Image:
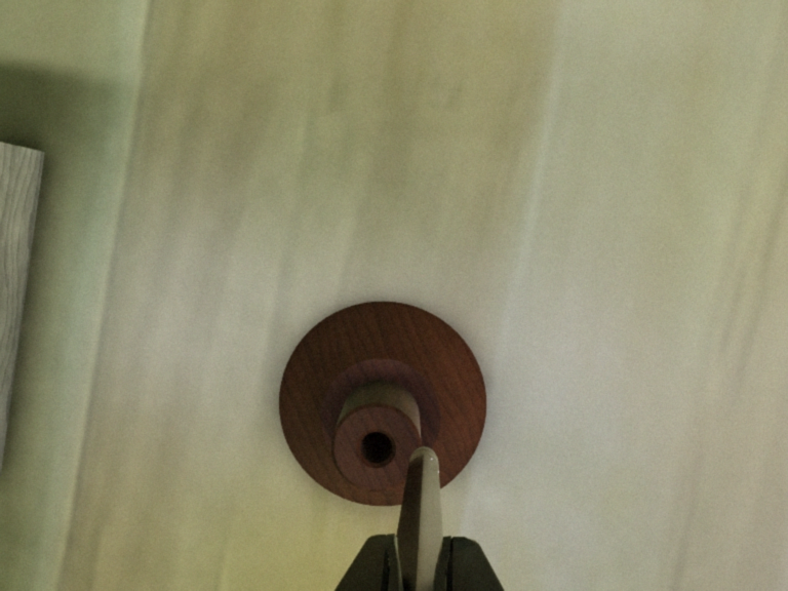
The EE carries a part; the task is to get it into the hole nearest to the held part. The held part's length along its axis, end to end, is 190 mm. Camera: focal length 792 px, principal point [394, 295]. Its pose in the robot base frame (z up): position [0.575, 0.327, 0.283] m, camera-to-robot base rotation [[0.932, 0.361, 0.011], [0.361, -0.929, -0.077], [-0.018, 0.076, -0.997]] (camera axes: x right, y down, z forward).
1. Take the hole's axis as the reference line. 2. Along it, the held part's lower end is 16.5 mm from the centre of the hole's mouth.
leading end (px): [424, 458]
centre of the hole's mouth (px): [376, 448]
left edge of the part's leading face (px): [411, 458]
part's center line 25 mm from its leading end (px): [423, 474]
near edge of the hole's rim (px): [376, 430]
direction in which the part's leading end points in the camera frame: [0.04, 0.06, 1.00]
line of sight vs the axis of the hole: 15.5 deg
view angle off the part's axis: 8.3 deg
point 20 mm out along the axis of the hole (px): [372, 469]
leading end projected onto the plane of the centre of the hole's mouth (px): [422, 442]
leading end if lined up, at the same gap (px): [373, 465]

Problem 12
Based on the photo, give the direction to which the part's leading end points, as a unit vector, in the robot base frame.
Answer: [0.07, -0.11, -0.99]

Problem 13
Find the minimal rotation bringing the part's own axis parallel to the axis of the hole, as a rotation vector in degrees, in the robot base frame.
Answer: [7, 4, 0]

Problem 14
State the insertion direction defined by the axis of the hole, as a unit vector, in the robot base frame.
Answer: [0.00, 0.00, -1.00]

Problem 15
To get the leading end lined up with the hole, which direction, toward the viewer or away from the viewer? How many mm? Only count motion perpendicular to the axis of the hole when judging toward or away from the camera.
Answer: 2 mm away

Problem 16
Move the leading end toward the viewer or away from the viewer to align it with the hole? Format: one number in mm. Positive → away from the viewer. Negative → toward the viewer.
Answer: 2

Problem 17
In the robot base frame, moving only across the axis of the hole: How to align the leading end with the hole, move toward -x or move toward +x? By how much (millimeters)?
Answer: 12 mm -x

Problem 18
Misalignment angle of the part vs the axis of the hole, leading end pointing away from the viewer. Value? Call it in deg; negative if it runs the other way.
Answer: 7.6

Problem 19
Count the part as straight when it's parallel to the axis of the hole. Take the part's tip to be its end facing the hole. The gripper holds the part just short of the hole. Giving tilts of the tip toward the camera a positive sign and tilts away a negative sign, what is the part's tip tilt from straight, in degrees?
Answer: -7.6°
